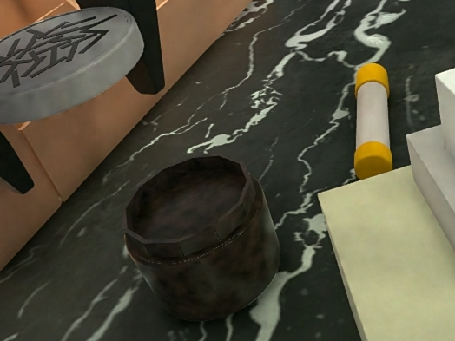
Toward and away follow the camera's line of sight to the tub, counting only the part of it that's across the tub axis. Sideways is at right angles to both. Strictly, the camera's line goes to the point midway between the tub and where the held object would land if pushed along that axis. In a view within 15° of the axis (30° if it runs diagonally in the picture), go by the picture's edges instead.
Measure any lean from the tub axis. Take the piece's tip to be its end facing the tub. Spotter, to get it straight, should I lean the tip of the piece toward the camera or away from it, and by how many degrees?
Toward the camera, 3°

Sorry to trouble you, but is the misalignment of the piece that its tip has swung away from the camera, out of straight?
Yes

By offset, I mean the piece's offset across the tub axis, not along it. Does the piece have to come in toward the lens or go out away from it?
in

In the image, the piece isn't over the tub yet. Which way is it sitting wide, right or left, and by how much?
Left, 16 mm
